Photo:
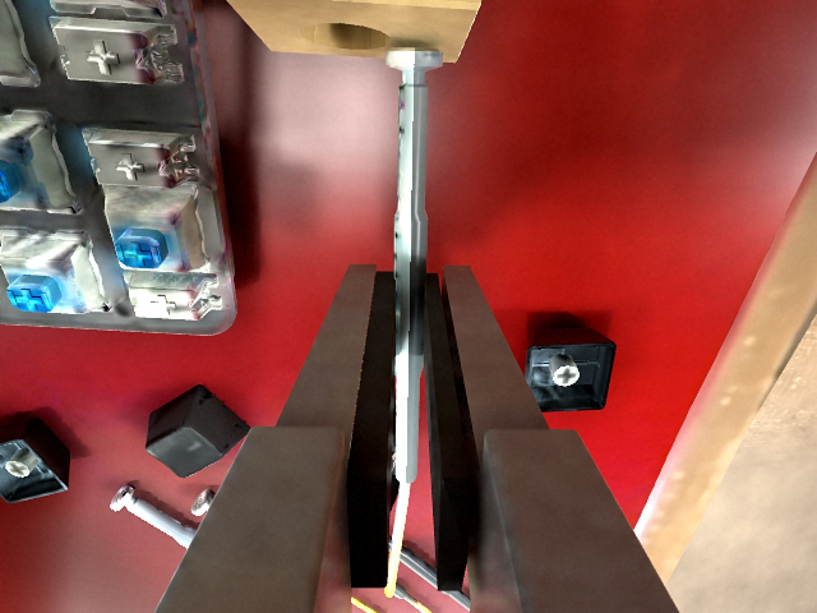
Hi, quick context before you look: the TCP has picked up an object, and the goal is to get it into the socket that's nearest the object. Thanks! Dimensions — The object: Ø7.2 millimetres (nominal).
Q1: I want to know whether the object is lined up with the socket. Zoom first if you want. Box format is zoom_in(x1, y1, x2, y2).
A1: zoom_in(300, 0, 630, 330)
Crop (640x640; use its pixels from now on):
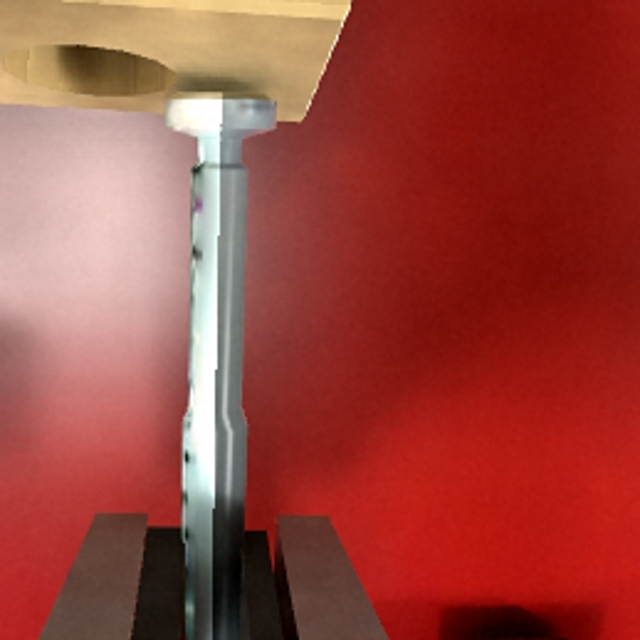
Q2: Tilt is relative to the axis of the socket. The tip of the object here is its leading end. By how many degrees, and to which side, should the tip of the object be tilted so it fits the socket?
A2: 2° to the right
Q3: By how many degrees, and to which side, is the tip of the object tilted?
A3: 2° to the left
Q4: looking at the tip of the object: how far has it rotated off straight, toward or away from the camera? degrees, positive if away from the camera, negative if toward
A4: -12°
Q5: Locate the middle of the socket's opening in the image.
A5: [89, 72]
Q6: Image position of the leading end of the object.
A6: [221, 93]
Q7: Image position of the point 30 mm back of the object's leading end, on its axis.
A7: [206, 537]
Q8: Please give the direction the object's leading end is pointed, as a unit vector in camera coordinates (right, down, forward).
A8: [0.03, -0.91, -0.40]
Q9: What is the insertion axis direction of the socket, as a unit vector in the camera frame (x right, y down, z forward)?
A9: [0.06, -0.98, -0.20]
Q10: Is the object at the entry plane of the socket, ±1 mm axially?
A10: Yes
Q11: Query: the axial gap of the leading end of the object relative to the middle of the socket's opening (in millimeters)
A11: 1 mm
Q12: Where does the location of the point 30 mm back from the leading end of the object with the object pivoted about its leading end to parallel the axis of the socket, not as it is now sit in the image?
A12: [195, 560]
